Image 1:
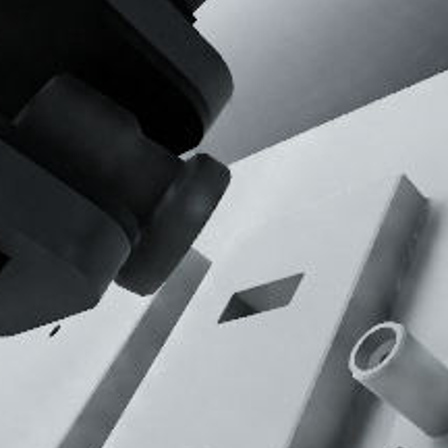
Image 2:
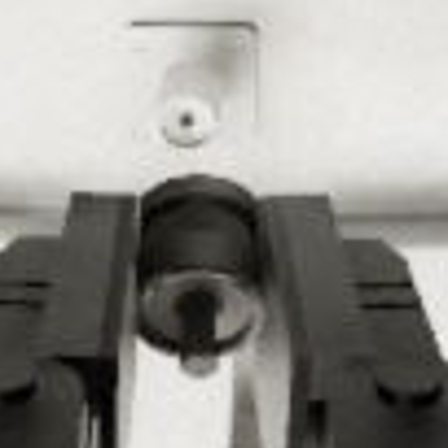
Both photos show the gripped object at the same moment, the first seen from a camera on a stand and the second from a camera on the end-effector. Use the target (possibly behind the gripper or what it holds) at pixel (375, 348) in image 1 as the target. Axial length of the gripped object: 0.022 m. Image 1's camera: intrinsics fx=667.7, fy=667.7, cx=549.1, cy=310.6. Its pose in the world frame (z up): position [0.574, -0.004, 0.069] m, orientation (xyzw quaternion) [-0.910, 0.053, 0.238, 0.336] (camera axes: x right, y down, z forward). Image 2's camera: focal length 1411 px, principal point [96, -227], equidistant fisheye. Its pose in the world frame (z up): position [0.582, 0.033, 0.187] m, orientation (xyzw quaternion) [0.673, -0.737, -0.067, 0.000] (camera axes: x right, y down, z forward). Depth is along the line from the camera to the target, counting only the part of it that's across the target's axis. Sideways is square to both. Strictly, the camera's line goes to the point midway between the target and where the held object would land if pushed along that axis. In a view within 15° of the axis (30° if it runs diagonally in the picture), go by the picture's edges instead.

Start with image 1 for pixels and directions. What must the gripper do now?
Swing the gripped object's tail end 11° up in the image and 12° towards the camera, pivoting on its leading end. Shift the gripped object 3.1 mm up in the image and 1.0 mm towards the camera. Then push it straight on.
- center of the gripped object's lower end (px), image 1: [190, 233]
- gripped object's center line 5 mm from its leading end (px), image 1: [137, 203]
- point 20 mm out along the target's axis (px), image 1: [246, 238]
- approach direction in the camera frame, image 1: [0.47, 0.59, 0.66]
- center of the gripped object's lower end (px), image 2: [197, 223]
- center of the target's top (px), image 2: [186, 126]
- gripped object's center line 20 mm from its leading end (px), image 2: [198, 353]
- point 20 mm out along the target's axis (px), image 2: [181, 188]
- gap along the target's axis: 23.7 mm
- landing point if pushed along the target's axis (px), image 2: [201, 146]
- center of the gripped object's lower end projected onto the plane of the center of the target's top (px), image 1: [353, 365]
